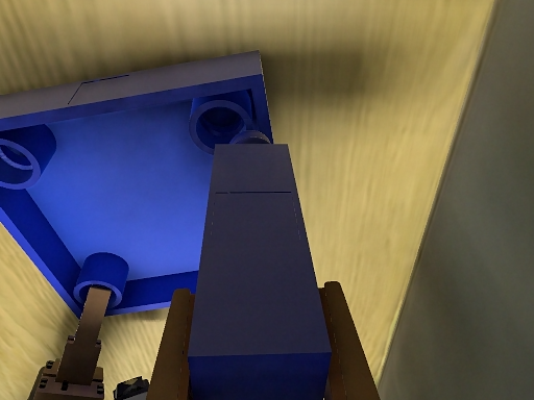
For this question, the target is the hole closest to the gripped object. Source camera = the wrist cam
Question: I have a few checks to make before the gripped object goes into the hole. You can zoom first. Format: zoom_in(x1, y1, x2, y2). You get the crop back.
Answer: zoom_in(150, 100, 400, 350)
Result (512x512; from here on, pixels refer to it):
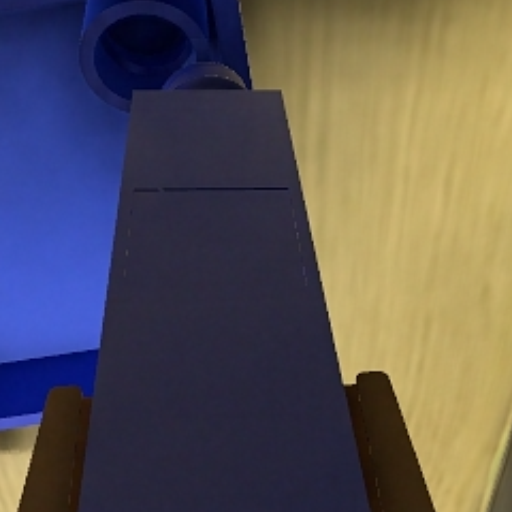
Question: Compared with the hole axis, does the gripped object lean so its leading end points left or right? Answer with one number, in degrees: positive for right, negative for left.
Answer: 1
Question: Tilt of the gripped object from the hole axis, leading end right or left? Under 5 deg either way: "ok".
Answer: ok
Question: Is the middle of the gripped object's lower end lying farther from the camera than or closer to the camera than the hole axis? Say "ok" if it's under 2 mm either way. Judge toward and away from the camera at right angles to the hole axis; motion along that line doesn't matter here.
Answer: farther
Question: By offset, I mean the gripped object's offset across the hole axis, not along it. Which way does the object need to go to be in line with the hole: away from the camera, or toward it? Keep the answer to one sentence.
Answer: It needs to go toward the camera.
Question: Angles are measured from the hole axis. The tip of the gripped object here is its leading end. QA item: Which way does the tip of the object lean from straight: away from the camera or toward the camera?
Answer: The tip leans 7° away from the camera.
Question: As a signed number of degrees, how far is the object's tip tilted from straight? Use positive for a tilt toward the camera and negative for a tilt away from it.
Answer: -7°
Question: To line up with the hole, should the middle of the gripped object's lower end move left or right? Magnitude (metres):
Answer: 0.0142 m left
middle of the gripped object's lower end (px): x=205, y=100
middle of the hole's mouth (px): x=144, y=60
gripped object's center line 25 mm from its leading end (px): x=206, y=153
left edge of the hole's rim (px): x=93, y=60
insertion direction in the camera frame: [-0.06, -0.64, 0.76]
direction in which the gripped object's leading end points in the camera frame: [-0.05, -0.55, 0.83]
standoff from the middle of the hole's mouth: 0.0131 m
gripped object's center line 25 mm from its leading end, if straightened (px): x=209, y=165
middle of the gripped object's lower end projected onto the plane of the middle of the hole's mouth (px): x=203, y=70
